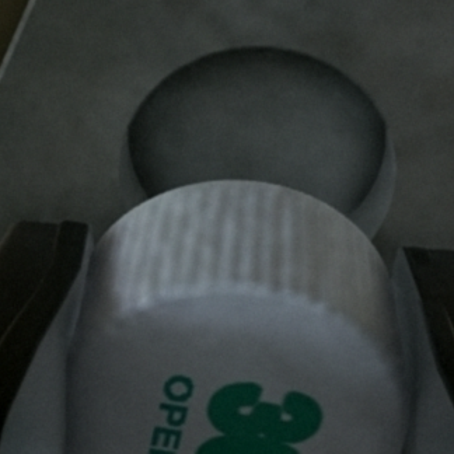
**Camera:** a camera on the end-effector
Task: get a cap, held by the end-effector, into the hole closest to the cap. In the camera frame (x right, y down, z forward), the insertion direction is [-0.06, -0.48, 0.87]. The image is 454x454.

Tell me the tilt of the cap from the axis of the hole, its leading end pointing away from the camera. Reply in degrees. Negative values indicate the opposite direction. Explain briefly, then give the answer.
Leading end at (237, 317)
10 mm back along its center line: (232, 387)
If it were straight, that would be at (235, 385)
The difference has a component of 2.6 px farther from the camera
At about 9.15 px/mm, that's 2.6 / 9.15 = 0.3 mm
Its rear end leans asin(0.3 / 10) = 2° that way, so its leading end points closer to the camera
So: -2
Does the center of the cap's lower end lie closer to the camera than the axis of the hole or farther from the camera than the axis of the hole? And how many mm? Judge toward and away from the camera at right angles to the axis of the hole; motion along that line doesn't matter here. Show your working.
Leading end at (237, 317), hole at (258, 177)
Gap along the axis ≈ 22.3 mm
Pushed straight in, it lands at (239, 203)
Its miss has a component of 26.3 px farther from the camera
Scale that way ≈ 7.74 px/mm
Offset = 26.3 / 7.74 = 3.4 mm
So: Farther, 3.4 mm
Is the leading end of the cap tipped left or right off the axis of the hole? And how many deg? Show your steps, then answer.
Leading end at (237, 317)
10 mm back along its center line: (232, 387)
If it were straight, that would be at (235, 385)
The difference has a component of 2.8 px left
At about 11.68 px/mm, that's 2.8 / 11.68 = 0.2 mm
Its rear end leans asin(0.2 / 10) = 1° that way, so its leading end points right
So: Right, 1°
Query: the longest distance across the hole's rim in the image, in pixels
277 px
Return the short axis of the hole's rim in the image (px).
245 px
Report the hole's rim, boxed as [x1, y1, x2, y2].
[119, 46, 396, 292]
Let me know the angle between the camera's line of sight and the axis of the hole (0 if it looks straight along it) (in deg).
27°
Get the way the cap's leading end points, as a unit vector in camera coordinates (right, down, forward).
[-0.04, -0.50, 0.86]
